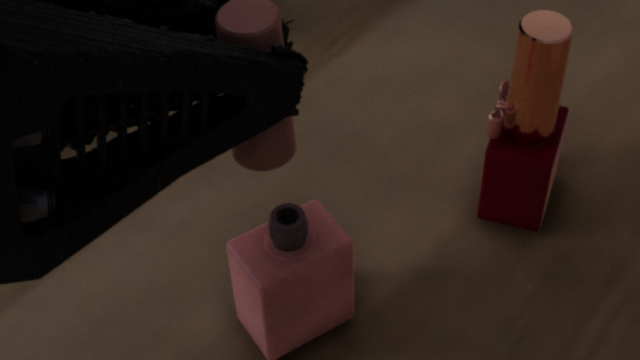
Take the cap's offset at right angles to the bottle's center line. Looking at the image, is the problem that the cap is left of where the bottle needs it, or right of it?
It's left of it.

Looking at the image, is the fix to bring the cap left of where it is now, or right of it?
The fix is to bring it right.

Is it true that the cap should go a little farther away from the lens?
No

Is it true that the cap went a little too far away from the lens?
Yes
